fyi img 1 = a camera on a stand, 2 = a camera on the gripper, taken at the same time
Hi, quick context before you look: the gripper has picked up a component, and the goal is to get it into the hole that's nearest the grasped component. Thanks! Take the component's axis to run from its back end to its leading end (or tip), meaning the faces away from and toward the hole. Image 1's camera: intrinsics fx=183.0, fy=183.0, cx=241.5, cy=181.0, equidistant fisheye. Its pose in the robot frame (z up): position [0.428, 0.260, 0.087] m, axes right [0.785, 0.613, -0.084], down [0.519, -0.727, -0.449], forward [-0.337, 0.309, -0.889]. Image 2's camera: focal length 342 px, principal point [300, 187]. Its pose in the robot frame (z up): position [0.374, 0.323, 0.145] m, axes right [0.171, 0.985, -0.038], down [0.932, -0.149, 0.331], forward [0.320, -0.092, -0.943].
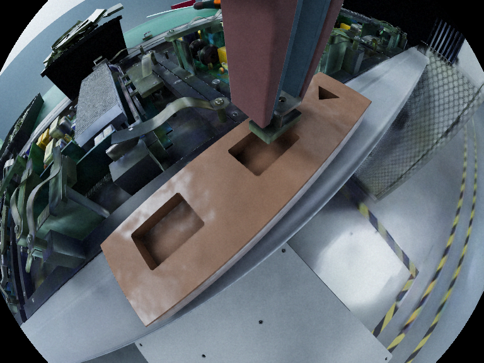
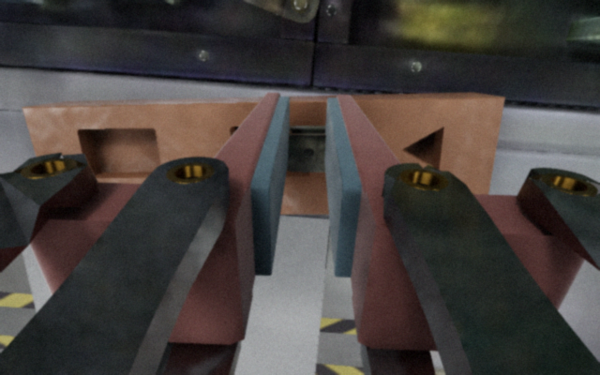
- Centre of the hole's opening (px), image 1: [265, 143]
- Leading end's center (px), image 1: [275, 123]
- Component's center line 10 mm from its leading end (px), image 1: [277, 108]
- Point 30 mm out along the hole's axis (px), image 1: [265, 87]
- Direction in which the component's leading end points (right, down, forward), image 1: [0.04, 0.43, 0.90]
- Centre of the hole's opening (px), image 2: [271, 151]
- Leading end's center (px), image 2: [300, 143]
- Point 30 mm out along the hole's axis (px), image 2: [259, 176]
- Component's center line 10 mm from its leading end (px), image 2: [300, 151]
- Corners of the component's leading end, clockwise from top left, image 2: [267, 125], [334, 125], [332, 161], [268, 160]
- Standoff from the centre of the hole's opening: 2.4 mm
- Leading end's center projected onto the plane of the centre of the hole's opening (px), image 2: [301, 142]
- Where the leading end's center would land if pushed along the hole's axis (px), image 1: [275, 127]
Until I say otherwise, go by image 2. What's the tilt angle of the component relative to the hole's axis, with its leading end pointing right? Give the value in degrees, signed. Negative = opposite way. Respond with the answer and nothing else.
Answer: -1
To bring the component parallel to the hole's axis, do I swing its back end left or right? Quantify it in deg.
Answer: Left, 1 deg
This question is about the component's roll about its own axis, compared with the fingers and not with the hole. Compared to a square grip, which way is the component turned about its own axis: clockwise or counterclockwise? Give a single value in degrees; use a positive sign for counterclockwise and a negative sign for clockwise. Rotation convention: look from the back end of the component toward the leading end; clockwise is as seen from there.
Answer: +1
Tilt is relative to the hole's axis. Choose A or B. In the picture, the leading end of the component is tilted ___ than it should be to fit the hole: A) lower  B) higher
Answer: B
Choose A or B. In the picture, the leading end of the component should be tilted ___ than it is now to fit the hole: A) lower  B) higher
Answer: A
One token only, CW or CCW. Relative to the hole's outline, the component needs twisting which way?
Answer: CCW
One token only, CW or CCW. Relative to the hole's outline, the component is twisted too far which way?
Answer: CW
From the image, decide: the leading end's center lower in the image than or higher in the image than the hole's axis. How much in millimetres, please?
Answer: Higher, 3.6 mm
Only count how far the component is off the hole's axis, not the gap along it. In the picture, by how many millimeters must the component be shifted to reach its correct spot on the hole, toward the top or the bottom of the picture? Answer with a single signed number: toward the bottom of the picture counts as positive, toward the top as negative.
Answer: +3.6 mm
